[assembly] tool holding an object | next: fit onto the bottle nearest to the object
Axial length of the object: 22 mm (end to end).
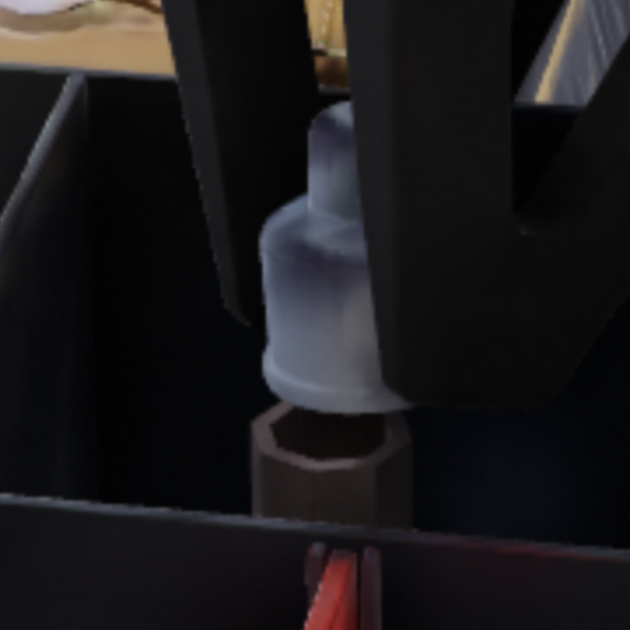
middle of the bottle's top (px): (331, 431)
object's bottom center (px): (370, 369)
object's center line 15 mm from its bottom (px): (357, 194)
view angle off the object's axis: 65°
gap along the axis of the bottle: 0.42 cm
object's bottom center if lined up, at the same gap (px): (331, 384)
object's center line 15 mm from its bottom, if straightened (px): (369, 199)
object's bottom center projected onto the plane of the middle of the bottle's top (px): (370, 415)
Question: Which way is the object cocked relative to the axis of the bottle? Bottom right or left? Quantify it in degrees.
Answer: right, 4°
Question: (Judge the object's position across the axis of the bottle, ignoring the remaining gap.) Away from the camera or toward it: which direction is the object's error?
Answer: Away from the camera.
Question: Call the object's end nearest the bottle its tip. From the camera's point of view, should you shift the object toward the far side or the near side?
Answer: The near side
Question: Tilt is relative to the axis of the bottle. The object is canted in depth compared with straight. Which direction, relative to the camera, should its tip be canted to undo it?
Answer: Away from the camera
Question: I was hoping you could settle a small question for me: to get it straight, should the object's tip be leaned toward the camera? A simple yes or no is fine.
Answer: No
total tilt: 5°
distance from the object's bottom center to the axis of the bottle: 0.39 cm
